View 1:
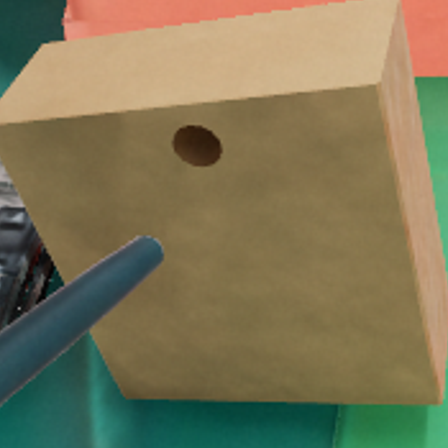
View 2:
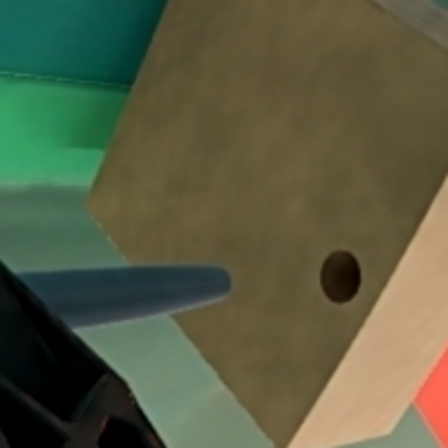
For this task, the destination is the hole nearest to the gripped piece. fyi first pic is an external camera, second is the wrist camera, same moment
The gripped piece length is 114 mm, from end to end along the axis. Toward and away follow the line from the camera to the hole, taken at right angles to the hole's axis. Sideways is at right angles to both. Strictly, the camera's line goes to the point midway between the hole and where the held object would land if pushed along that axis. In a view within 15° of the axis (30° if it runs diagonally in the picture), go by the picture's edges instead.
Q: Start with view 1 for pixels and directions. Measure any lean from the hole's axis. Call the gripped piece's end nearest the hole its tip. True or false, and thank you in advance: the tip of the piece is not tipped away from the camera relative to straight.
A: False

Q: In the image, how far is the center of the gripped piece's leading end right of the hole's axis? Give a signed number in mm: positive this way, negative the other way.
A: +0.2

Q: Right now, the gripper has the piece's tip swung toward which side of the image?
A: Right

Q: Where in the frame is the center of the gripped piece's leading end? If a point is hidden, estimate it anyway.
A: (152, 248)

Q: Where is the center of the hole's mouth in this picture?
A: (197, 146)

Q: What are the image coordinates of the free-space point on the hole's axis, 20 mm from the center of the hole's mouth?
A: (161, 225)

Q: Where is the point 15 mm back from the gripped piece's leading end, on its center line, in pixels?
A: (91, 296)

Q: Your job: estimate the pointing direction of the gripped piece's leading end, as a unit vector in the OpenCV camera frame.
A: [0.47, -0.40, 0.79]

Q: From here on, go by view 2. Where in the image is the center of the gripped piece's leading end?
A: (218, 282)

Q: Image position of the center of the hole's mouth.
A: (340, 276)

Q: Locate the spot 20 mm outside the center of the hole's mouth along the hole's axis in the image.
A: (246, 281)

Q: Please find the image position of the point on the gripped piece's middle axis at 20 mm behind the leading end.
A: (138, 292)

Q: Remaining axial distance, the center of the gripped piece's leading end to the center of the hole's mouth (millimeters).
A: 25.0 mm

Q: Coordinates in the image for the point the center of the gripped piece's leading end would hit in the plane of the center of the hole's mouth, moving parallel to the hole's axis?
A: (339, 277)

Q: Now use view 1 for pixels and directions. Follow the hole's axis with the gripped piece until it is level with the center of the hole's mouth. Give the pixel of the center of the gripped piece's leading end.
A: (198, 147)
